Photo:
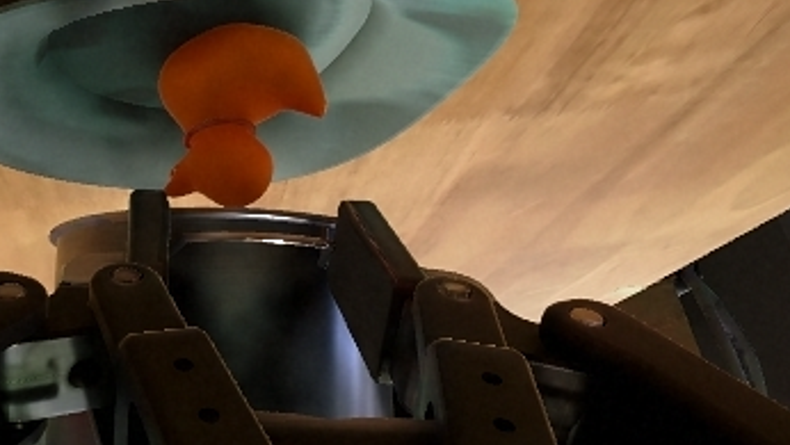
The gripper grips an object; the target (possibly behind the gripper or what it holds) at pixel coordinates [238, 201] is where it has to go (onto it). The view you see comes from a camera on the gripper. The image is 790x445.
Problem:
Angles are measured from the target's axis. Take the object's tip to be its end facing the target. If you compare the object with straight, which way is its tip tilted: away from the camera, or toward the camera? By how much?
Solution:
Toward the camera, 9.4 degrees
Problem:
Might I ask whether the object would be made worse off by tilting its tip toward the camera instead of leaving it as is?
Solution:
Yes
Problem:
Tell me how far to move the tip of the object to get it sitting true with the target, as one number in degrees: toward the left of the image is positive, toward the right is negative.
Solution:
8.9°
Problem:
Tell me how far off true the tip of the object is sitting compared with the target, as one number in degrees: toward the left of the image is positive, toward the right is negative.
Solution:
-8.9°
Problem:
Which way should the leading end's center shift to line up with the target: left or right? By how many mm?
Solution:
Right, 7.4 mm
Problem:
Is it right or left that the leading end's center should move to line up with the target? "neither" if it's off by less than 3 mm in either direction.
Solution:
Right
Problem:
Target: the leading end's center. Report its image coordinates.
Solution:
[218, 241]
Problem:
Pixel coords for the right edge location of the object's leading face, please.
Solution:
[395, 244]
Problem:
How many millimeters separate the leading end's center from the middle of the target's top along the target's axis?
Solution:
10.8 mm
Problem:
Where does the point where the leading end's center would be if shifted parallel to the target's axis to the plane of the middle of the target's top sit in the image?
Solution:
[212, 206]
